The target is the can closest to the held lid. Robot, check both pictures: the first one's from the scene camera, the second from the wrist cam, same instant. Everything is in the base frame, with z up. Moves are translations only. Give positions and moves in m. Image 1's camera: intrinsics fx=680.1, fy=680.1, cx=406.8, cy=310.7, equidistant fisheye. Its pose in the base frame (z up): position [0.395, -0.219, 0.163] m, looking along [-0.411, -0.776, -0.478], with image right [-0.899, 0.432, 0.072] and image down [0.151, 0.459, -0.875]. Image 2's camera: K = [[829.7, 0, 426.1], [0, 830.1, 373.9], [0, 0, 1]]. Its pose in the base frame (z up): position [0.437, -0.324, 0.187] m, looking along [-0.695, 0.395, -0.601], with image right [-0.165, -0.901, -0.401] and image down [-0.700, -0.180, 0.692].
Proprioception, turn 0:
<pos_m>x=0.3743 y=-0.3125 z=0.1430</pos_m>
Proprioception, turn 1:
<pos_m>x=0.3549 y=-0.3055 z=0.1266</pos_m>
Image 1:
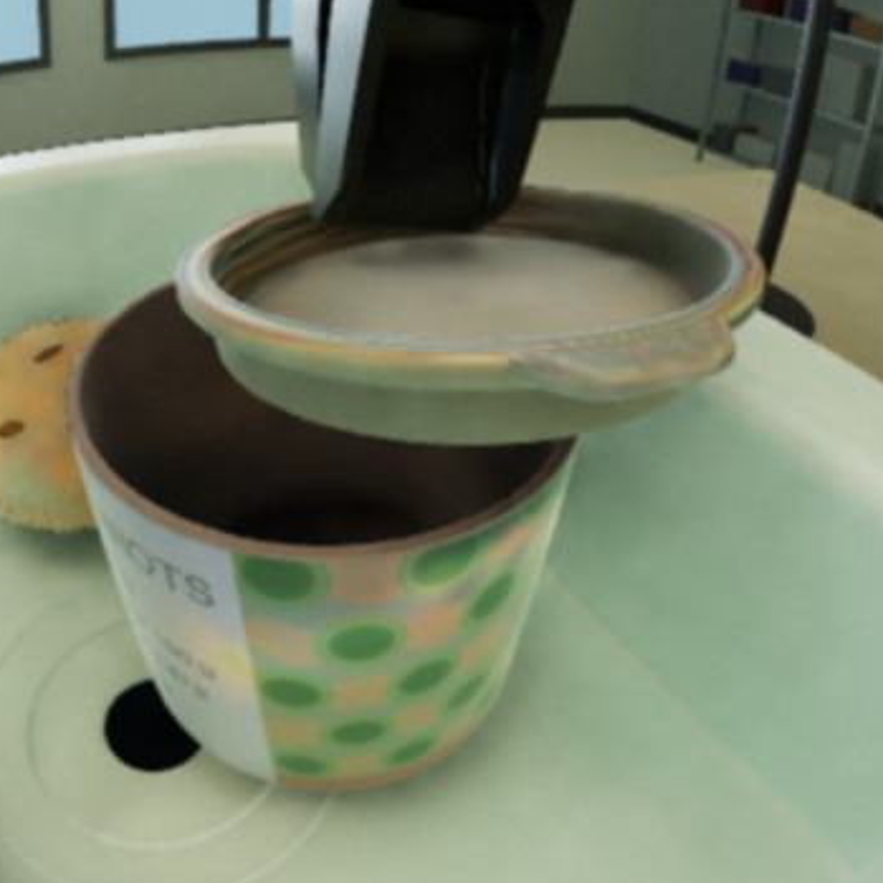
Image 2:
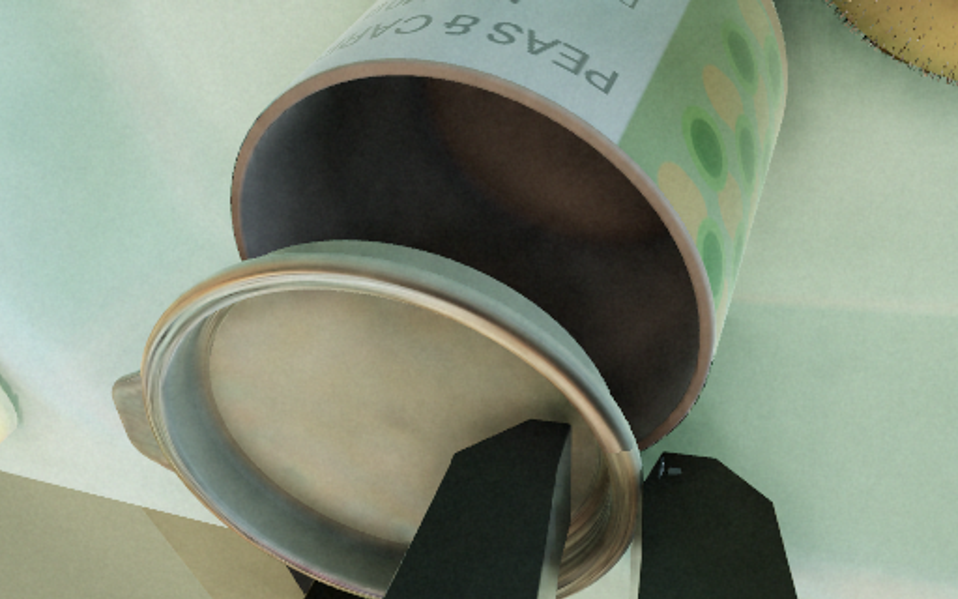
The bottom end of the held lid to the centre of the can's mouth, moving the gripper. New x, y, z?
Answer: x=0.3702 y=-0.3124 z=0.1189
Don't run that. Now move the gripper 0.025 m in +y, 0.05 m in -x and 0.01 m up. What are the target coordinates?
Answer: x=0.3049 y=-0.2805 z=0.1366
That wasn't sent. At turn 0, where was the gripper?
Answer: x=0.3743 y=-0.3125 z=0.1430
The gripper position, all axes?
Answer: x=0.3549 y=-0.3055 z=0.1266
